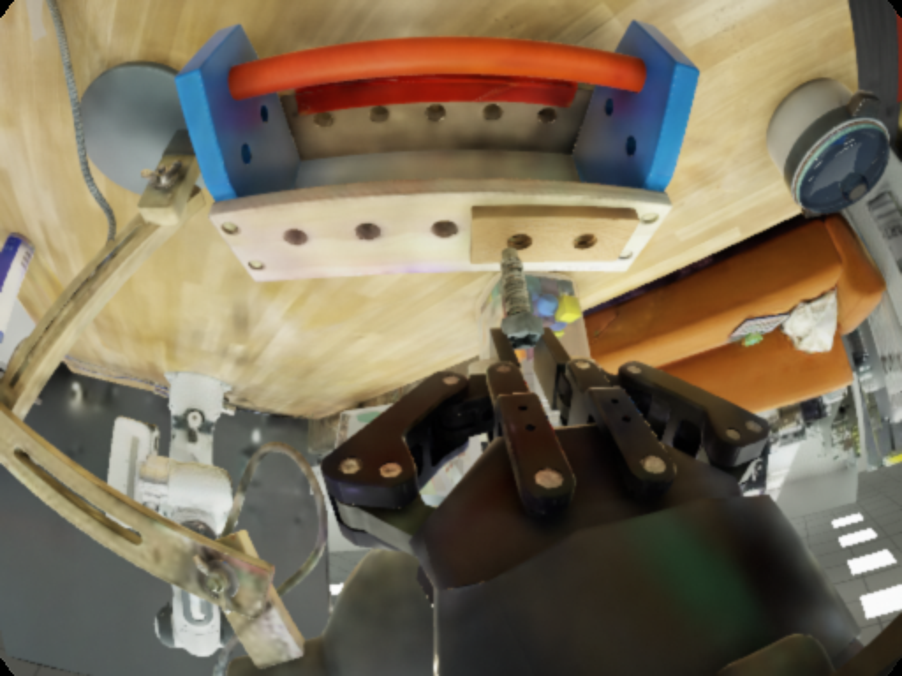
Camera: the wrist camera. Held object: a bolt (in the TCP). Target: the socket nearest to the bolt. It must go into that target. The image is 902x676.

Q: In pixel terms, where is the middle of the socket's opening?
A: (519, 242)
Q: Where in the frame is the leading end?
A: (509, 251)
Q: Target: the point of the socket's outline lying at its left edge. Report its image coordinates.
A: (506, 244)
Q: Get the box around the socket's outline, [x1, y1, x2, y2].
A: [506, 234, 532, 250]
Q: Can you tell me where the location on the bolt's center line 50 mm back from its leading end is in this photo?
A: (521, 339)
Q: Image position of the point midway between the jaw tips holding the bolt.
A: (519, 347)
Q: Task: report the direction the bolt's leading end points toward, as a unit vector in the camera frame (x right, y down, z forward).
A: [-0.03, -0.89, 0.45]
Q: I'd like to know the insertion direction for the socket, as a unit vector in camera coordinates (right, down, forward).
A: [-0.05, -0.92, 0.38]
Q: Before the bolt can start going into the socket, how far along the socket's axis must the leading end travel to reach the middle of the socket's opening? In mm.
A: 5.6 mm
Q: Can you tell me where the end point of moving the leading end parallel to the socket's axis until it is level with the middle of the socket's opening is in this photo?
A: (507, 243)
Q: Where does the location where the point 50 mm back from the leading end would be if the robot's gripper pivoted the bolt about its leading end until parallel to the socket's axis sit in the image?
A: (521, 343)
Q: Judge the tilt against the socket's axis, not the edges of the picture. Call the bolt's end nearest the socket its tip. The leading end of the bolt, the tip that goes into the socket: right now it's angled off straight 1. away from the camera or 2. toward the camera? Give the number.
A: 1
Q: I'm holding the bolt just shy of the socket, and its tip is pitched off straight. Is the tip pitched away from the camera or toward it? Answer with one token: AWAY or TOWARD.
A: AWAY
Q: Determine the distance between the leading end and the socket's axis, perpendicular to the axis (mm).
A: 6.1 mm
